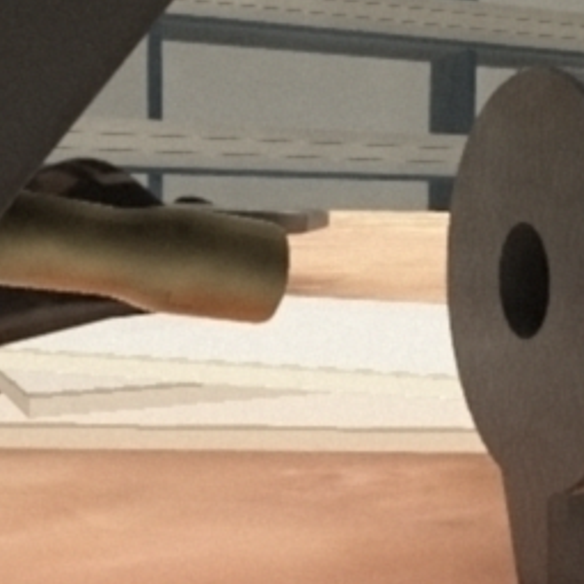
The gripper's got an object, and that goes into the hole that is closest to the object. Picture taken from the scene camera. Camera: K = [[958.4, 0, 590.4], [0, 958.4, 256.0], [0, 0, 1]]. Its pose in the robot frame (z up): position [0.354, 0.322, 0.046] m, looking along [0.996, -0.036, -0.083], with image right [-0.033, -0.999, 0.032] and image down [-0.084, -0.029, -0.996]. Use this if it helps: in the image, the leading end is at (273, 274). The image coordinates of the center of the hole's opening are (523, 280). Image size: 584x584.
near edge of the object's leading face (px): (292, 275)
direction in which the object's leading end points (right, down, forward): [0.77, 0.15, 0.62]
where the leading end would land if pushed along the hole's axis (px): (498, 269)
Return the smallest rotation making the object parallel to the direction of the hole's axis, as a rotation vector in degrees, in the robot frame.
[-9, -5, -8]
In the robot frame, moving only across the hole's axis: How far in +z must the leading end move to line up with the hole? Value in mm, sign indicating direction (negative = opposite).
-0.6
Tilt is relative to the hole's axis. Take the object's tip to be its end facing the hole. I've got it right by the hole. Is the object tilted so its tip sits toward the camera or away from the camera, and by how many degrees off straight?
Tip away from the camera, 9°
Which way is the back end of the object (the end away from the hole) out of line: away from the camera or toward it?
Toward it
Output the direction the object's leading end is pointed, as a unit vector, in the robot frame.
[0.58, -0.80, -0.18]
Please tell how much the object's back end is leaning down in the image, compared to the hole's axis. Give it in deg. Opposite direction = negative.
-9
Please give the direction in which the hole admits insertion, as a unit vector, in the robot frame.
[0.47, -0.88, 0.00]
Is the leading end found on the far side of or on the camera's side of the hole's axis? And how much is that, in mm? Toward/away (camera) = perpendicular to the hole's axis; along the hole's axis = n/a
far side, 6.0 mm
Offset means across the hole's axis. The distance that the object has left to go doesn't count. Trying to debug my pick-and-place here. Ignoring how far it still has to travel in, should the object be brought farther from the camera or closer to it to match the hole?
Closer
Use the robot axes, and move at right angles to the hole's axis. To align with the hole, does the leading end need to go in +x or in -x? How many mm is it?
-x, 5.4 mm
